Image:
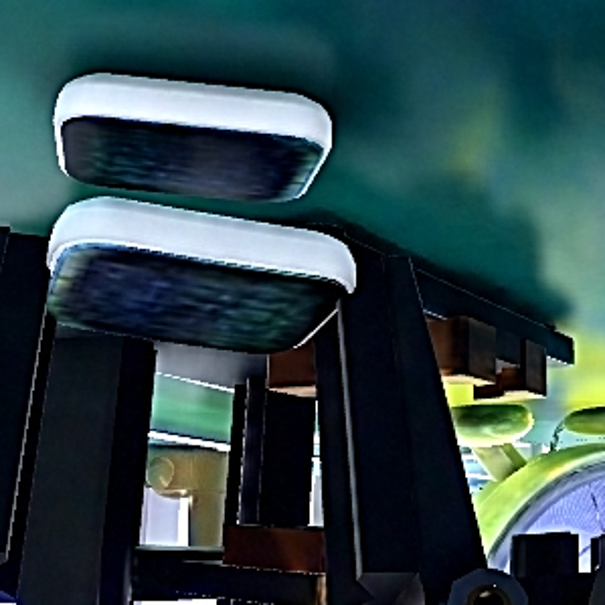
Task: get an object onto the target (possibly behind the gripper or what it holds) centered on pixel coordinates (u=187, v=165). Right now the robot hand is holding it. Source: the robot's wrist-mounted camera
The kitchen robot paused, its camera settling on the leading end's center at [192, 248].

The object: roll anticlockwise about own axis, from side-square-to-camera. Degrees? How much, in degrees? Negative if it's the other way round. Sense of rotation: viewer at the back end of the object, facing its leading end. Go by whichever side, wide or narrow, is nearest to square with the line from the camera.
-13
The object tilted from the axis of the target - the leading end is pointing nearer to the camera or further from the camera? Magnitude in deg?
11 deg further
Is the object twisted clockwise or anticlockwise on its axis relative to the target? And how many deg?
9 deg clockwise
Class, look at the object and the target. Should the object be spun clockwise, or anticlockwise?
anticlockwise
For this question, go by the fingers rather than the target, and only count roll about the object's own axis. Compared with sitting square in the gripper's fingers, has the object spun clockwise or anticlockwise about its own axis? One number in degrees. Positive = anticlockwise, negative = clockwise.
-10
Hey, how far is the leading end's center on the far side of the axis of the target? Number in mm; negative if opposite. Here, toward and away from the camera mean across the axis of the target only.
-7.1
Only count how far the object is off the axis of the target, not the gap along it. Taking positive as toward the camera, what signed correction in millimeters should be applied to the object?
-7.1 mm
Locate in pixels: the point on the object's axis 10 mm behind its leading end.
[189, 303]
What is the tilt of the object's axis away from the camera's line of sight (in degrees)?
64
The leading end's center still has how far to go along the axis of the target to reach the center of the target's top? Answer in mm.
17.3 mm
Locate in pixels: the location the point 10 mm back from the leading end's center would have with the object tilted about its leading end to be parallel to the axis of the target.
[187, 307]
